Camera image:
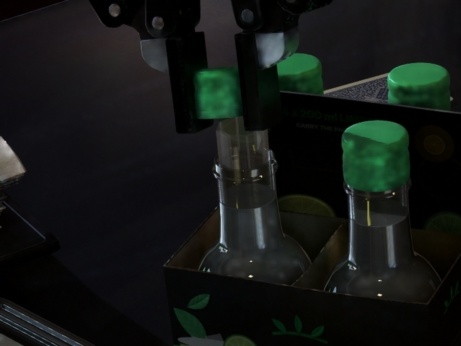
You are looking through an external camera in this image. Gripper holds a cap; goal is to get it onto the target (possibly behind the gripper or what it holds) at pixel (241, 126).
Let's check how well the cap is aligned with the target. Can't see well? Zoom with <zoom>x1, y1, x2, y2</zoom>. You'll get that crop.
<zoom>160, 10, 300, 150</zoom>
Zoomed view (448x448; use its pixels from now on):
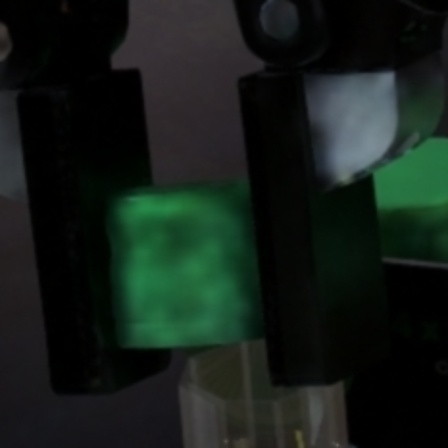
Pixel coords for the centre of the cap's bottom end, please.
(220, 336)
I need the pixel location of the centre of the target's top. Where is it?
(259, 370)
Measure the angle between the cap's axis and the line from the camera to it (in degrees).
85.7°
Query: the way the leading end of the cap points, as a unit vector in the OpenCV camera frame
[0.09, 0.99, 0.11]
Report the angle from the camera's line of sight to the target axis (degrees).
65.2°
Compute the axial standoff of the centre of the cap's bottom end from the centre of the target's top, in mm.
4.8 mm
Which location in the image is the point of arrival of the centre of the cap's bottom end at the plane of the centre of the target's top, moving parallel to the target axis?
(223, 372)
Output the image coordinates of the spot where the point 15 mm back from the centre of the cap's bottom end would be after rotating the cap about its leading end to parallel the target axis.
(209, 223)
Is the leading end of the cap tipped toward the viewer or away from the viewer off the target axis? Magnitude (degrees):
toward, 20.1°
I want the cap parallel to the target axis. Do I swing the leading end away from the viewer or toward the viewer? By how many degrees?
away, 20.1°
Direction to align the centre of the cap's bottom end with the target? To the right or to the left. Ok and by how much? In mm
right, 4.5 mm
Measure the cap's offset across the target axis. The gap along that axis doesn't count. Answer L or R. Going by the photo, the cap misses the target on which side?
L
